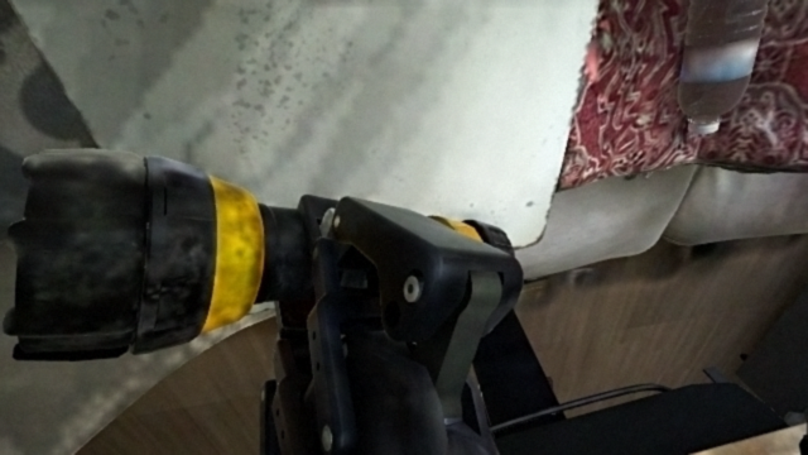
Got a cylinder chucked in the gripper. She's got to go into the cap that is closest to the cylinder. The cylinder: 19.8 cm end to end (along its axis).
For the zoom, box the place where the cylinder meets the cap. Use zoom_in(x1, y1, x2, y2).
zoom_in(170, 40, 580, 450)
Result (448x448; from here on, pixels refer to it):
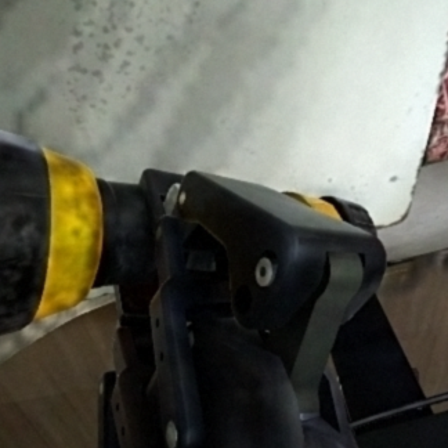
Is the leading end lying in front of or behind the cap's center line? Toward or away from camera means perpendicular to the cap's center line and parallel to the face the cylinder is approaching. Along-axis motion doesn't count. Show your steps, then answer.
Leading end at [314, 235], cap at [321, 236]
Gap along the axis ≈ 8.1 mm
Pushed straight in, it lands at [324, 236]
Its miss has a component of 2.5 px toward the viewer
Scale that way ≈ 1.02 px/mm
Offset = 2.5 / 1.02 = 2.5 mm
=> in front
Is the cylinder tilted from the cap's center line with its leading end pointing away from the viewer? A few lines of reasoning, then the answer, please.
If it were straight, the cylinder would be seen about 52° from end-on
It's seen about 40° from end-on
Its rear end leans 52 - 40 = 12° toward the viewer, so its leading end points away from the viewer
=> yes
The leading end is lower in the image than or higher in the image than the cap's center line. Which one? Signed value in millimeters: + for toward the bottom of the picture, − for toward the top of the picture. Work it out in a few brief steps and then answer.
Leading end at [314, 235], cap at [321, 236]
Gap along the axis ≈ 8.1 mm
Pushed straight in, it lands at [324, 236]
Its miss has a component of 0.0 px toward the bottom of the picture
Scale that way ≈ 1.6 px/mm
Offset = 0.0 / 1.6 = 0.0 mm
=> 0.0
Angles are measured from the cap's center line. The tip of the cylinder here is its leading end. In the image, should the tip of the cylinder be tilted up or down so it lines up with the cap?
down
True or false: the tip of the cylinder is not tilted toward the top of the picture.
False
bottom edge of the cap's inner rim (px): [317, 274]
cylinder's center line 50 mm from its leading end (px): [252, 234]
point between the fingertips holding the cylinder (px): [149, 217]
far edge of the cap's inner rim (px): [299, 233]
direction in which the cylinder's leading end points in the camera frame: [0.75, 0.06, 0.65]
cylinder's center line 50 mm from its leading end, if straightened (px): [241, 226]
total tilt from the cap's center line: 13 degrees
